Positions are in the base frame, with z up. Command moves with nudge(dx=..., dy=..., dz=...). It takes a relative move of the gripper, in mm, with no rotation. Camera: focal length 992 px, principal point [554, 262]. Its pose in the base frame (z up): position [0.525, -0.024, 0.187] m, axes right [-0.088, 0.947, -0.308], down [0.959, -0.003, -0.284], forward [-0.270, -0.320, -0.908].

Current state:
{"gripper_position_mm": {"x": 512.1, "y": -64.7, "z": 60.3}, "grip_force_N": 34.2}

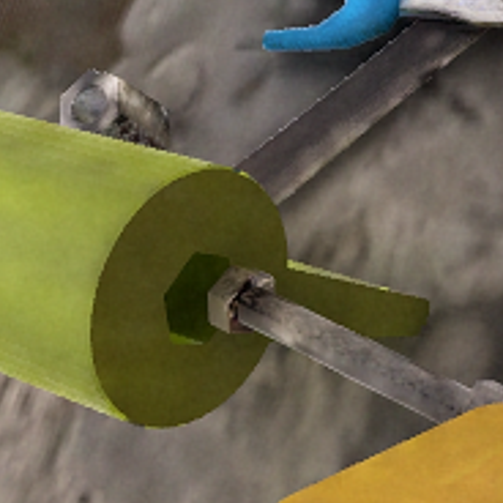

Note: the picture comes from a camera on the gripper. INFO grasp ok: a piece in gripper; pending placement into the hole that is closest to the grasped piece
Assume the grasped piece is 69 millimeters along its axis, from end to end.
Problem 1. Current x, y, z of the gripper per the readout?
{"x": 512.1, "y": -64.7, "z": 60.3}
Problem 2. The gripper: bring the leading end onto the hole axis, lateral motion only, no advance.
nudge(dx=2.1, dy=-0.5, dz=3.2)
